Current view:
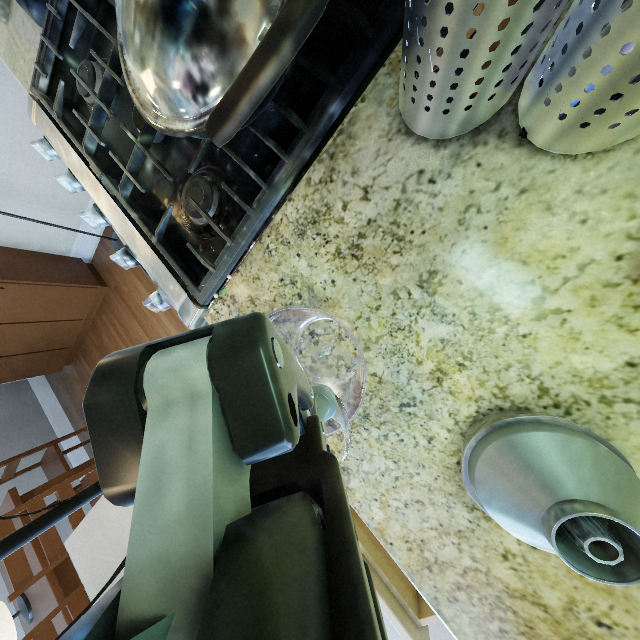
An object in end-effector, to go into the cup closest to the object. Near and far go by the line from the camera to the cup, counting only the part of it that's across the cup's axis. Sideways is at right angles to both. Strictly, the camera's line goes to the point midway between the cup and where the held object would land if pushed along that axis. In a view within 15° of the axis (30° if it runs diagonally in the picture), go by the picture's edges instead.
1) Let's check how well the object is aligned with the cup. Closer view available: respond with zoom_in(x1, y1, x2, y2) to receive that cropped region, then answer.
zoom_in(140, 260, 460, 580)
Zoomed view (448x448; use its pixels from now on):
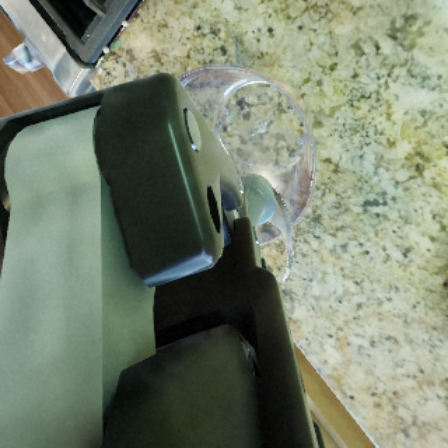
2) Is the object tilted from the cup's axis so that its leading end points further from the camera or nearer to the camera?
Further
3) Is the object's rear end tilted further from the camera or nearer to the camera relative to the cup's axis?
Nearer
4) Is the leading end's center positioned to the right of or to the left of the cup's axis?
Right
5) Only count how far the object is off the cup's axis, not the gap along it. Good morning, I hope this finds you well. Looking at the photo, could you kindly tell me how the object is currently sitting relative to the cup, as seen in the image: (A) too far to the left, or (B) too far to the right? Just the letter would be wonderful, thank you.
B
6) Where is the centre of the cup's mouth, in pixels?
(221, 157)
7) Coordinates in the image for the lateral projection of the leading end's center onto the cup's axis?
(210, 166)
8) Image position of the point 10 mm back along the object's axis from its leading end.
(251, 201)
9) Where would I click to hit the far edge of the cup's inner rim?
(172, 212)
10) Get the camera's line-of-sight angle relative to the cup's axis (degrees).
32
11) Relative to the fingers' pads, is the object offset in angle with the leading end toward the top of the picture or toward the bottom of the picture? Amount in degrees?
1 degree up
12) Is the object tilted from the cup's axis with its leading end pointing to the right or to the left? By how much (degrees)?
4 degrees left
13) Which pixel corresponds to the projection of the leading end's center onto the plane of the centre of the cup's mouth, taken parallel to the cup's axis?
(262, 182)
